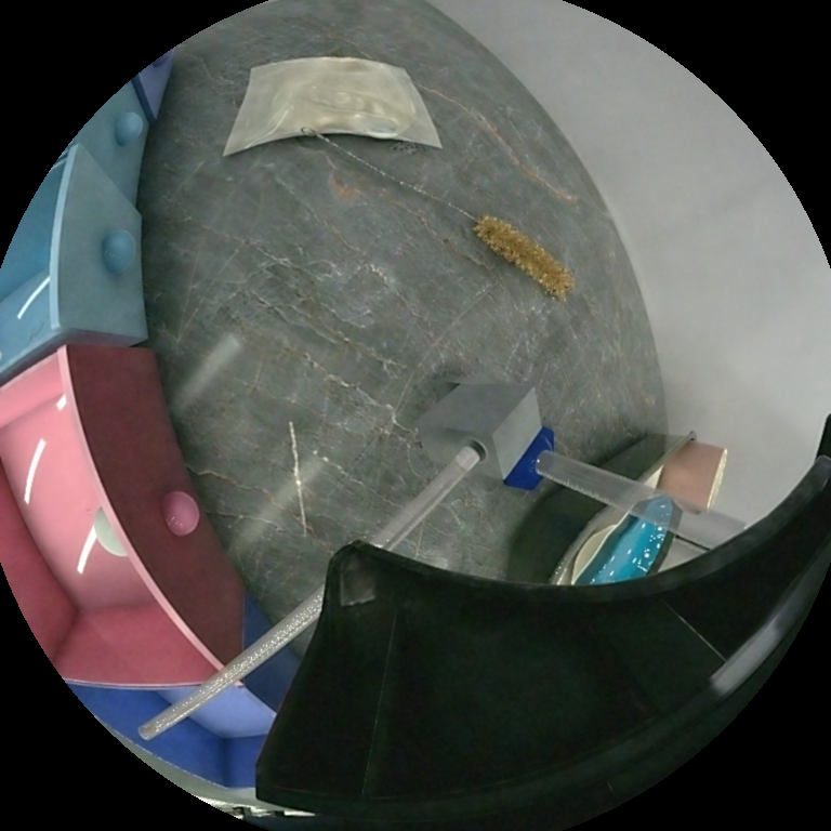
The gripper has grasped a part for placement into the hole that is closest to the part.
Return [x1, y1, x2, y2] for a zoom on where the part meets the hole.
[400, 400, 510, 510]
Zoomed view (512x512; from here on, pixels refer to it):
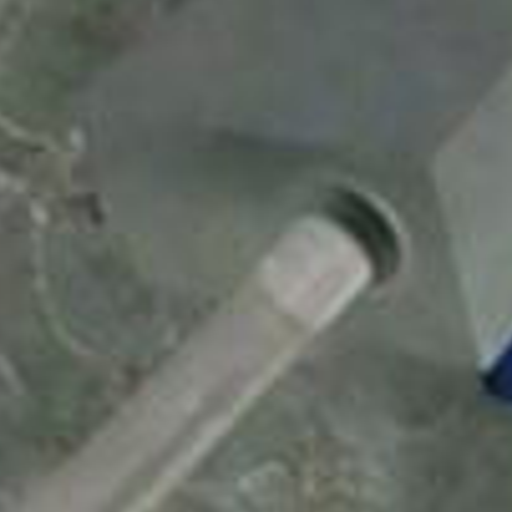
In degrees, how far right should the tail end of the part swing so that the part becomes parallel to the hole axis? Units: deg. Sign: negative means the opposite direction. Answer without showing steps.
0
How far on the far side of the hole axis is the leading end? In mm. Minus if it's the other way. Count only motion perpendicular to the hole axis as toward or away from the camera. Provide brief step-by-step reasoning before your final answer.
Leading end at (334, 249), hole at (346, 234)
Gap along the axis ≈ 1.6 mm
Pushed straight in, it lands at (346, 237)
Its miss has a component of 3.0 px to the far side
Scale that way ≈ 7.39 px/mm
Offset = 3.0 / 7.39 = 0.4 mm
Answer: 0.4
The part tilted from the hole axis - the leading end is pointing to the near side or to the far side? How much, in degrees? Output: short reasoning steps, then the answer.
If it were straight, the part would be seen about 54° from end-on
It's seen about 65° from end-on
Its tail end leans 65 - 54 = 11° to the far side, so its leading end points to the near side
Answer: 11 degrees to the near side
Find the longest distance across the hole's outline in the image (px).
130
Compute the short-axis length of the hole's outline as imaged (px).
78
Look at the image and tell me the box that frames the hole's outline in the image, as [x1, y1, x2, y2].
[293, 179, 402, 286]
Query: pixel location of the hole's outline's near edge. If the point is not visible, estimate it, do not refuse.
(374, 204)
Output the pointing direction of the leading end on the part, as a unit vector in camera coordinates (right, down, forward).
[0.69, -0.62, 0.37]
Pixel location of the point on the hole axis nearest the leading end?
(335, 246)
